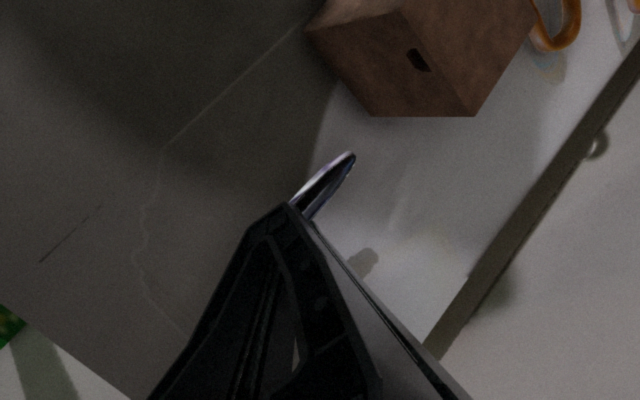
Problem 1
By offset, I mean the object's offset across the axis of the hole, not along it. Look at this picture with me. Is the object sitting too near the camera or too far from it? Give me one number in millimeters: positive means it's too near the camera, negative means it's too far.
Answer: +1.9 mm
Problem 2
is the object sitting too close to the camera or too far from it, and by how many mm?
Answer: too close to the camera, 1.9 mm
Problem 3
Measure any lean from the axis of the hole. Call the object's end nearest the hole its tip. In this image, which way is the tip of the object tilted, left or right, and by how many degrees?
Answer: Right, 7 degrees
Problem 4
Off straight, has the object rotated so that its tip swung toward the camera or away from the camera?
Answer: Toward the camera
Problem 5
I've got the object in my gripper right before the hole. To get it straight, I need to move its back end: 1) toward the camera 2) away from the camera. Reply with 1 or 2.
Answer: 1
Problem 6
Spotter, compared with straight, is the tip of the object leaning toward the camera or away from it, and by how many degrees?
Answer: Toward the camera, 12°
